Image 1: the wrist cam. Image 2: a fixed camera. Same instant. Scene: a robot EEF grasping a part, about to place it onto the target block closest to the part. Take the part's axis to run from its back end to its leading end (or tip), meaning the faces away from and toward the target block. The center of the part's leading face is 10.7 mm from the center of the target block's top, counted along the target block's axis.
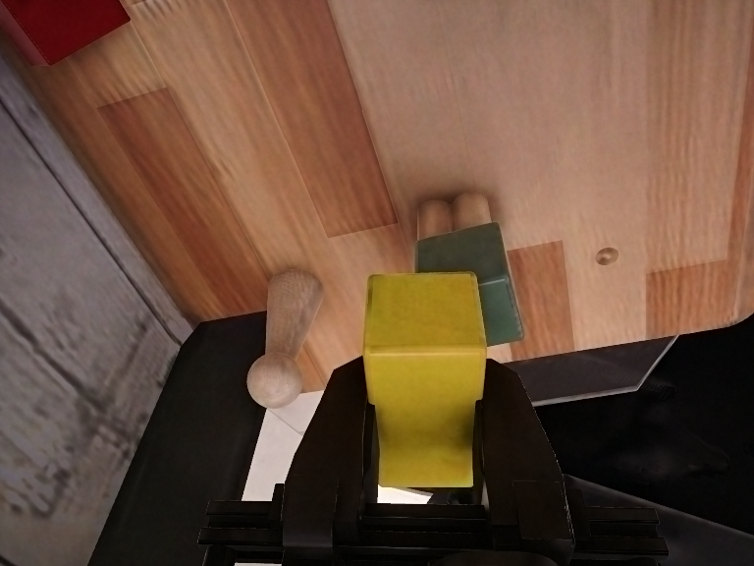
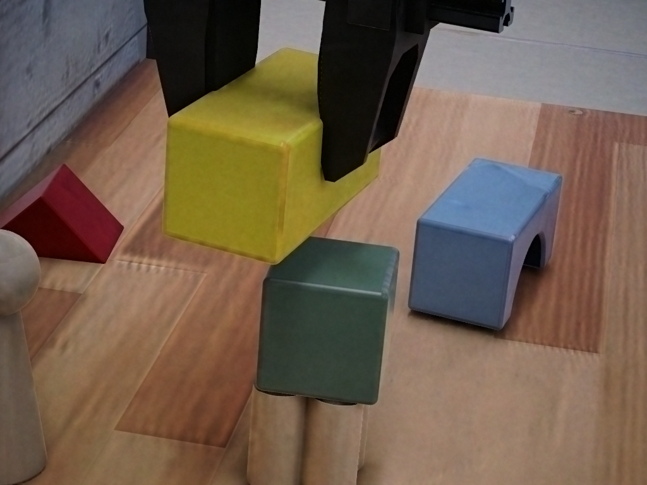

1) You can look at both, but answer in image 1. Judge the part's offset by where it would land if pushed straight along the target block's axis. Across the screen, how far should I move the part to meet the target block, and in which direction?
15.2 mm to the right

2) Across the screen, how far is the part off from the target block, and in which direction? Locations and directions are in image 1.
15.2 mm to the left

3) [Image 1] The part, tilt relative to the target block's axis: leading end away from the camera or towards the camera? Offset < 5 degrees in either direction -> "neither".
neither

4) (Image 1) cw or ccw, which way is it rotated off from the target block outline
cw

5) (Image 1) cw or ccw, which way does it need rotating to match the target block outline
ccw

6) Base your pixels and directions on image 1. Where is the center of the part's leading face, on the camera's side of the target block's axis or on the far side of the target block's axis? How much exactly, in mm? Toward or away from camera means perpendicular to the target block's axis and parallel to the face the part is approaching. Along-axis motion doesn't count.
0.1 mm to the far side

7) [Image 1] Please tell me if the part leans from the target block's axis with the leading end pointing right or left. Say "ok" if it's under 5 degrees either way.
ok

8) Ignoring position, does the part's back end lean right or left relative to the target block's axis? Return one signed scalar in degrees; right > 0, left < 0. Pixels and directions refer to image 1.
+1
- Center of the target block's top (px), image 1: (471, 319)
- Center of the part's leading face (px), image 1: (422, 347)
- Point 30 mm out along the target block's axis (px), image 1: (479, 397)
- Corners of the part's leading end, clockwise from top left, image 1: (367, 271), (476, 268), (467, 409), (380, 410)
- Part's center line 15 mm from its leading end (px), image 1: (423, 387)
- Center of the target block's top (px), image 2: (333, 261)
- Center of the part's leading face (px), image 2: (275, 206)
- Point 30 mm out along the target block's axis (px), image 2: (343, 141)
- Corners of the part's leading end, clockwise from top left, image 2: (159, 237), (274, 153), (379, 179), (276, 269)
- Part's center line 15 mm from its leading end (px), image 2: (280, 147)
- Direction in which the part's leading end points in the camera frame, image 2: [-0.08, 0.90, 0.42]
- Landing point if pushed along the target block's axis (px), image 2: (272, 248)
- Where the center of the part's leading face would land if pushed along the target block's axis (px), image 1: (422, 322)

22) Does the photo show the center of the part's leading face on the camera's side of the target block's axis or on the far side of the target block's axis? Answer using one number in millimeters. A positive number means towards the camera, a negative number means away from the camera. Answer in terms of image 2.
-4.8
